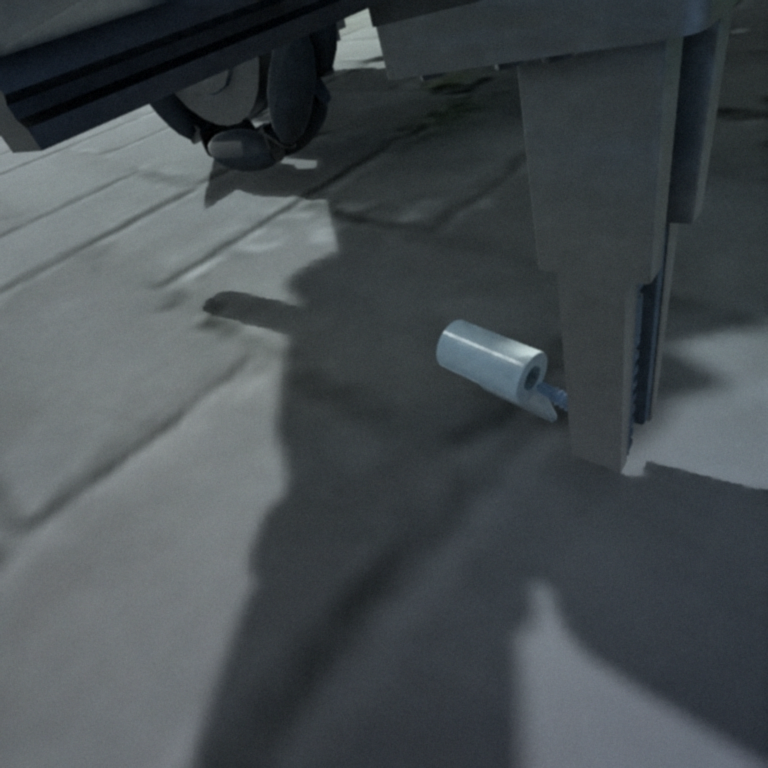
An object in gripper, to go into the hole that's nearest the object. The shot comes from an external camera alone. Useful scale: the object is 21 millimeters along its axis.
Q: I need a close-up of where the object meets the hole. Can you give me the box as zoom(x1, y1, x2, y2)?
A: zoom(490, 330, 590, 430)
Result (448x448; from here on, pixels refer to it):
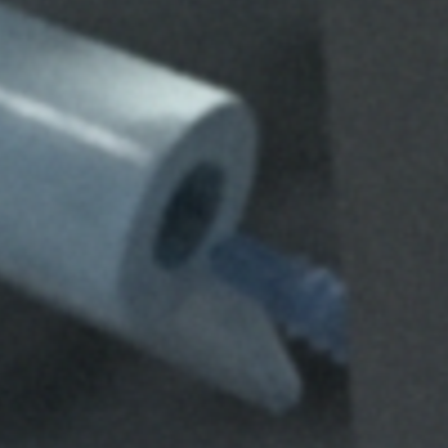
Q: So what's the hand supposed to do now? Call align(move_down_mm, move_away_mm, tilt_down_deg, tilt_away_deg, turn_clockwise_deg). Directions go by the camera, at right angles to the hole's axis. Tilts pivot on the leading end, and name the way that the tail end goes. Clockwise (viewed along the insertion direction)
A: align(-1.3, -3.9, -5, -7, 0)
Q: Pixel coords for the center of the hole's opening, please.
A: [189, 215]
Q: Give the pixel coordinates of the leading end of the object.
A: [204, 244]
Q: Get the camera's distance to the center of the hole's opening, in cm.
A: 14.2 cm
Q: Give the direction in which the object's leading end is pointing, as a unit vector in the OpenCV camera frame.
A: [-0.73, -0.48, 0.49]
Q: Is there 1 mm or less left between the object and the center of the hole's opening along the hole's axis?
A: yes
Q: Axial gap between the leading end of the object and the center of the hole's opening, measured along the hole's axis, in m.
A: 0.000 m
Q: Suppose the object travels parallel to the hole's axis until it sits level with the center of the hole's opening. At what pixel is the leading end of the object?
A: [203, 244]
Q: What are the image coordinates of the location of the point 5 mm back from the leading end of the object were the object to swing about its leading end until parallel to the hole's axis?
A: [276, 276]
